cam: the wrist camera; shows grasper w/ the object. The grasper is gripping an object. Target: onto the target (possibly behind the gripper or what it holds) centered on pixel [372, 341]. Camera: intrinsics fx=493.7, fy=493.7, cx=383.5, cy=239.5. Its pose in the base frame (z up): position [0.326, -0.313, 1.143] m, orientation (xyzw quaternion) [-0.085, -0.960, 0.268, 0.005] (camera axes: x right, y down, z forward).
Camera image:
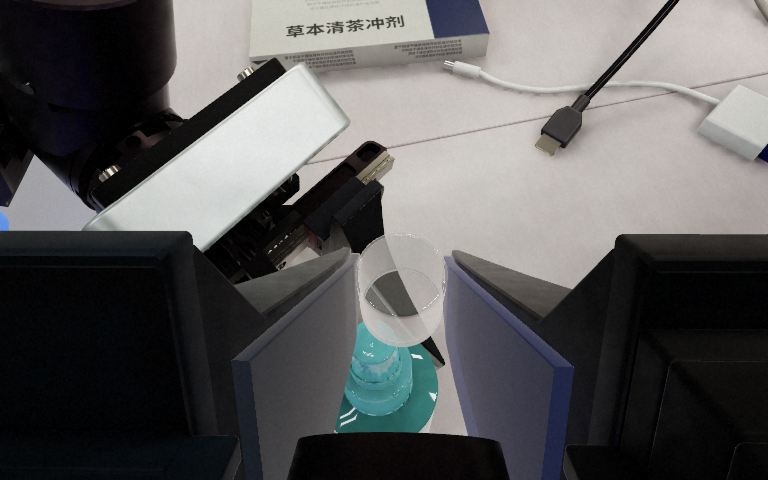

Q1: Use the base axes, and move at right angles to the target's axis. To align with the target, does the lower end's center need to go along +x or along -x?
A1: +x

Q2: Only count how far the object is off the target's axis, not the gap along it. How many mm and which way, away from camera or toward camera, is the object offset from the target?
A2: 2.0 mm toward the camera.

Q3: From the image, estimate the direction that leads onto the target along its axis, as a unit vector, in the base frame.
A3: [0.00, 0.00, -1.00]

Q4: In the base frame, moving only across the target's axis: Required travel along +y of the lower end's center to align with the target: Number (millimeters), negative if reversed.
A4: -2.7

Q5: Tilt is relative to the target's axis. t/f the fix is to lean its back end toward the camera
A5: false

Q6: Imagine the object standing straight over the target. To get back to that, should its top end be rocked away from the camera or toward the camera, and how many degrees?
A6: Away from the camera, 7 degrees.

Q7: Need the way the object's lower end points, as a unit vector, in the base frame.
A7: [-0.02, -0.13, -0.99]
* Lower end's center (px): [401, 306]
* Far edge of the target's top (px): [370, 318]
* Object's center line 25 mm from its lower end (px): [401, 272]
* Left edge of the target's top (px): [348, 343]
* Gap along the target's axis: 28.8 mm
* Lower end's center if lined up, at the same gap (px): [366, 302]
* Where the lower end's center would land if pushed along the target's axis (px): [402, 344]
